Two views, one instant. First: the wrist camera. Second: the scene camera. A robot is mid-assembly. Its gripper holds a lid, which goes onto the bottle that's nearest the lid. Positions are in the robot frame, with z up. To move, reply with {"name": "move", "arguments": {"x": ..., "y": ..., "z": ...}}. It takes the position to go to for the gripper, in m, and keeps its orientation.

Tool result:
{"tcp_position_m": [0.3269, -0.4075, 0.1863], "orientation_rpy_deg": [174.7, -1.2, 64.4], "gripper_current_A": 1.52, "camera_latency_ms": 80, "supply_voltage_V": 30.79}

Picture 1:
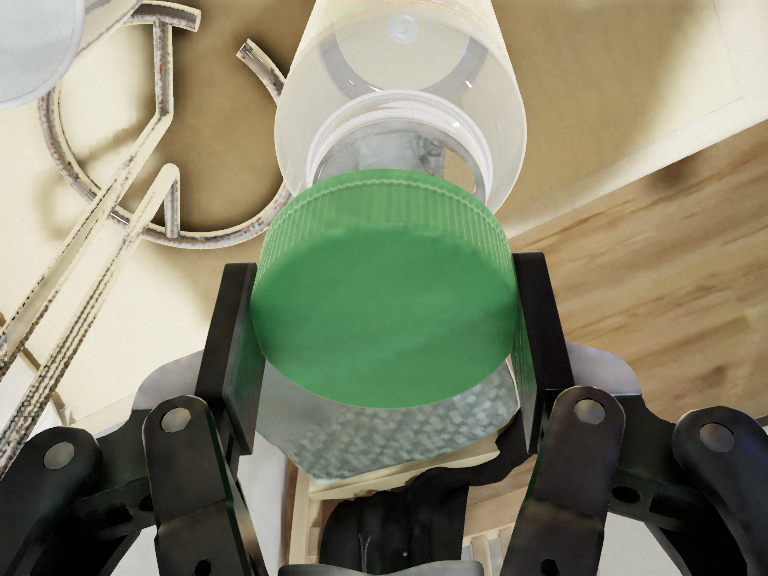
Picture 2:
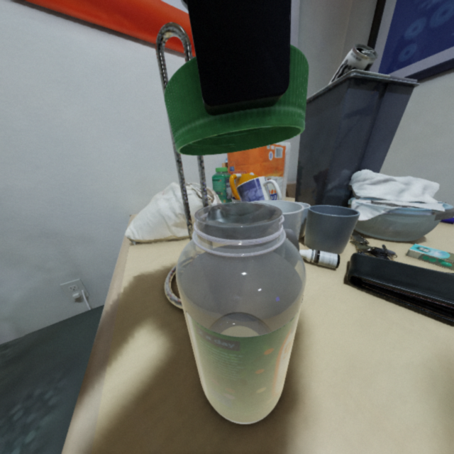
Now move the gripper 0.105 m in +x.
{"name": "move", "arguments": {"x": 0.4319, "y": -0.4075, "z": 0.1863}}
